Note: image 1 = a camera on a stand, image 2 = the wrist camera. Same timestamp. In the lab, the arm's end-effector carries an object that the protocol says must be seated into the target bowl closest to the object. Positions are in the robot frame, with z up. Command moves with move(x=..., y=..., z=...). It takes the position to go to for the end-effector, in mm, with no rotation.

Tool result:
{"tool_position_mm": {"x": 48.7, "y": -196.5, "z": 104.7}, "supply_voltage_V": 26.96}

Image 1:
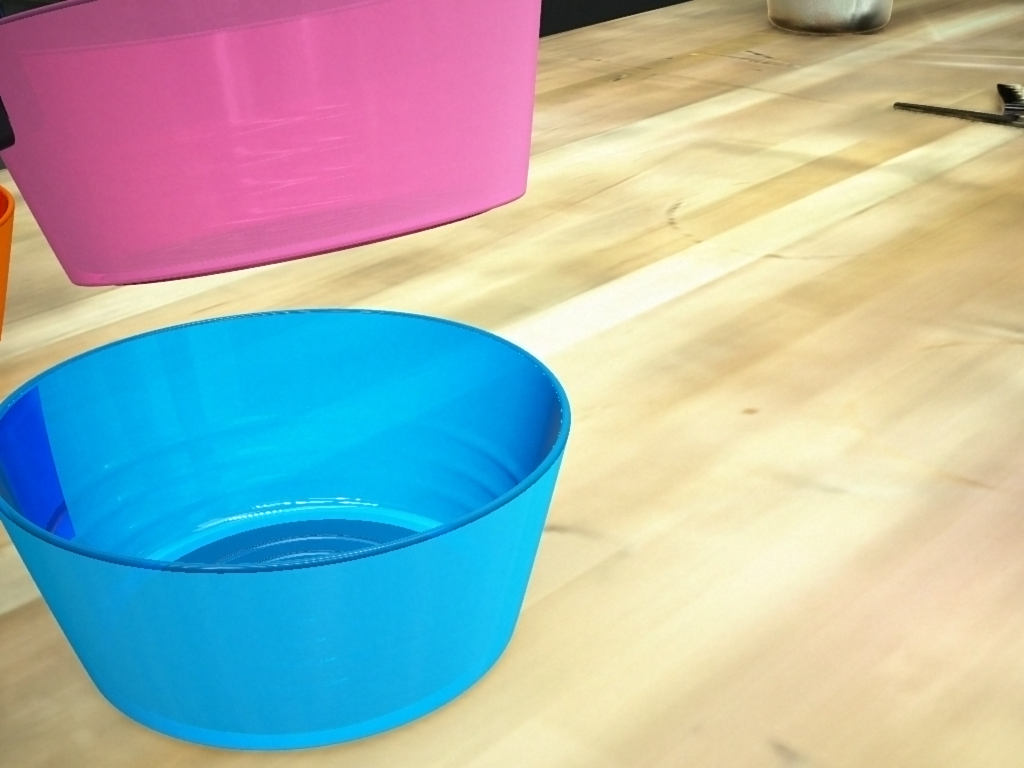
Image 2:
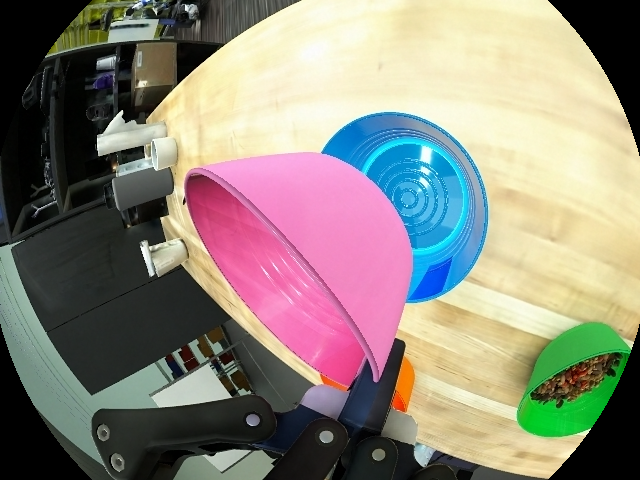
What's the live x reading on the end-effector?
48.7 mm

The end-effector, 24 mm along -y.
move(x=48.7, y=-220.5, z=104.7)
